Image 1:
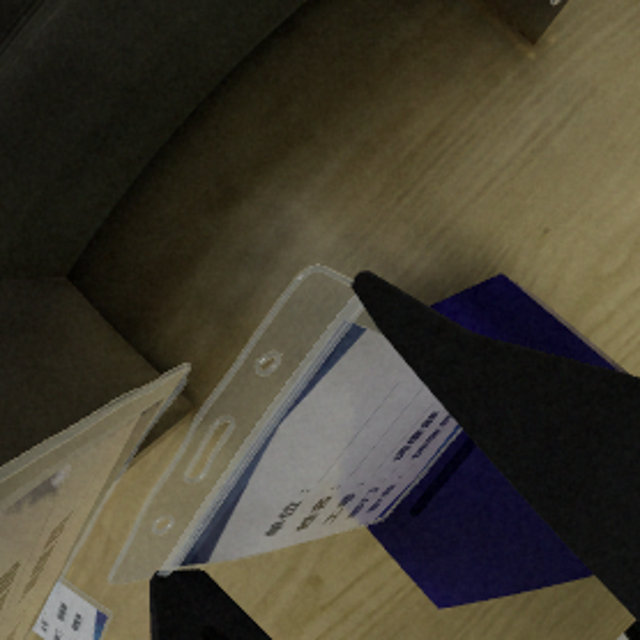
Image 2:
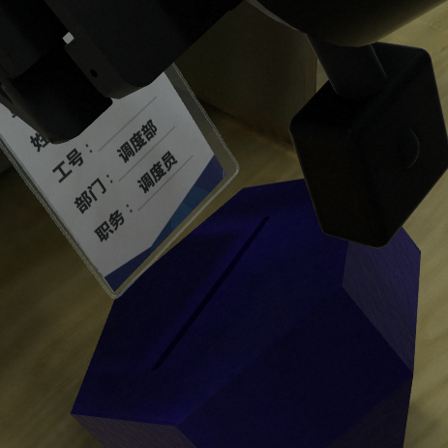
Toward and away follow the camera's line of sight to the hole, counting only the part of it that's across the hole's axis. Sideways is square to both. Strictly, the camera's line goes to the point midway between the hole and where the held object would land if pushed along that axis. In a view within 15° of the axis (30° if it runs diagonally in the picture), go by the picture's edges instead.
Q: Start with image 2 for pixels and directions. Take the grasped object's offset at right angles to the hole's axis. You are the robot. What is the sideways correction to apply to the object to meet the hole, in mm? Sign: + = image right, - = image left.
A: -5 mm
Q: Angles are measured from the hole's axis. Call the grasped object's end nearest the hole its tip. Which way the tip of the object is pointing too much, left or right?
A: It points too much to the left.
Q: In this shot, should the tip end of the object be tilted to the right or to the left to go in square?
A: It should be tilted to the right.
